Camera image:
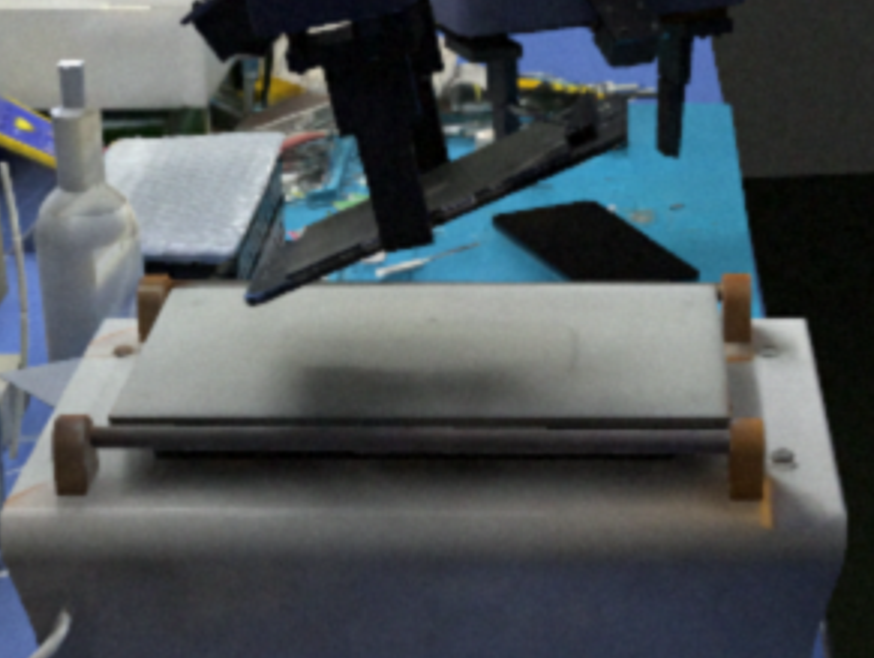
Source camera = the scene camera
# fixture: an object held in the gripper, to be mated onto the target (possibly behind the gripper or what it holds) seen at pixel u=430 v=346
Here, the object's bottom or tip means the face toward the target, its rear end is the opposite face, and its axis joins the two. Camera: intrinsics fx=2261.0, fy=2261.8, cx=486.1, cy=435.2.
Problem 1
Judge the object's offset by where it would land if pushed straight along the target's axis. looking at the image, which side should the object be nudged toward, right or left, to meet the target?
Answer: left
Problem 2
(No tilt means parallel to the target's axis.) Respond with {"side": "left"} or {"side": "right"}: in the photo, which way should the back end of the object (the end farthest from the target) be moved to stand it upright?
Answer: {"side": "right"}
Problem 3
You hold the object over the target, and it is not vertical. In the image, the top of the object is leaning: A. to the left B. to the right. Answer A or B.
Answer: A
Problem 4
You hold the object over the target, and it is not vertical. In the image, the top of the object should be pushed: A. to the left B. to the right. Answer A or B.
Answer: B
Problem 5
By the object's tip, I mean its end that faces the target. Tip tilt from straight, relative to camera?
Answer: 6° toward the camera.
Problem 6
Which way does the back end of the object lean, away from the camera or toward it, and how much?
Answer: Away from the camera, 6 degrees.
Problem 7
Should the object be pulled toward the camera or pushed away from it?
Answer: pushed
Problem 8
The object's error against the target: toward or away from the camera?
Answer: Toward
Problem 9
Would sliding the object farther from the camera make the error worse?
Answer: No
